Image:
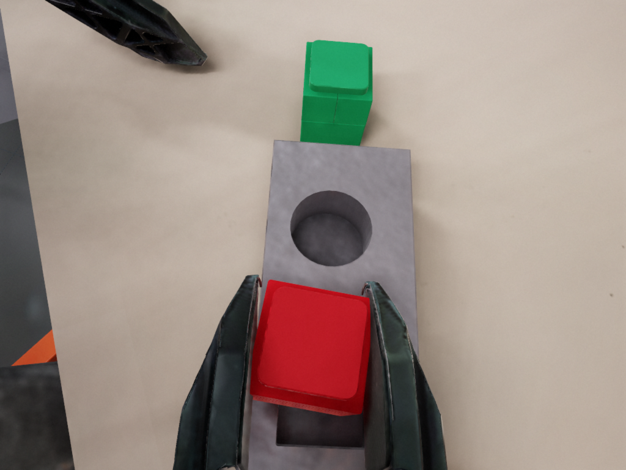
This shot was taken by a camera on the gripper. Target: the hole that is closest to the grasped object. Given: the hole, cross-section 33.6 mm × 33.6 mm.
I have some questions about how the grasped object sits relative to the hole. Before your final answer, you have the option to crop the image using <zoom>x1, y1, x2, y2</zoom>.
<zoom>150, 140, 480, 470</zoom>
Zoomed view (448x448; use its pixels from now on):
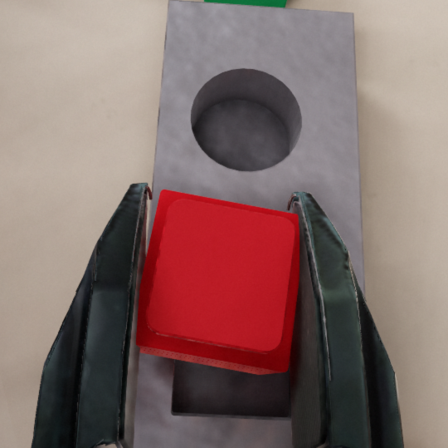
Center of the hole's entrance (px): (239, 347)
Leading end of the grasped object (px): (210, 299)
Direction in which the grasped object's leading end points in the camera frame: [-0.07, 0.37, 0.93]
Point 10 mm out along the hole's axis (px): (243, 345)
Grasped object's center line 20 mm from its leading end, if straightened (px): (214, 287)
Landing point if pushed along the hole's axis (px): (209, 301)
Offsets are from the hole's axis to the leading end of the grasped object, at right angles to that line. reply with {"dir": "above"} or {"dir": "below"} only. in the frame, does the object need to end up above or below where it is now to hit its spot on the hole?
{"dir": "below"}
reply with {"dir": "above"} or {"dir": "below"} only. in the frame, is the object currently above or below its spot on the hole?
{"dir": "above"}
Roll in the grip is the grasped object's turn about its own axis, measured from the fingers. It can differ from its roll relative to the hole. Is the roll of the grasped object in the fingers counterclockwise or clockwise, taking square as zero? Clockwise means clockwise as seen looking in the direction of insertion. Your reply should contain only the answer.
Clockwise
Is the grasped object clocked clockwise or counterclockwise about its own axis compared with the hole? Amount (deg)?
7° clockwise
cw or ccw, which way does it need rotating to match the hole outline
ccw
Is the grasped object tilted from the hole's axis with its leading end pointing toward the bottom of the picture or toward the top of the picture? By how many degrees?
0°
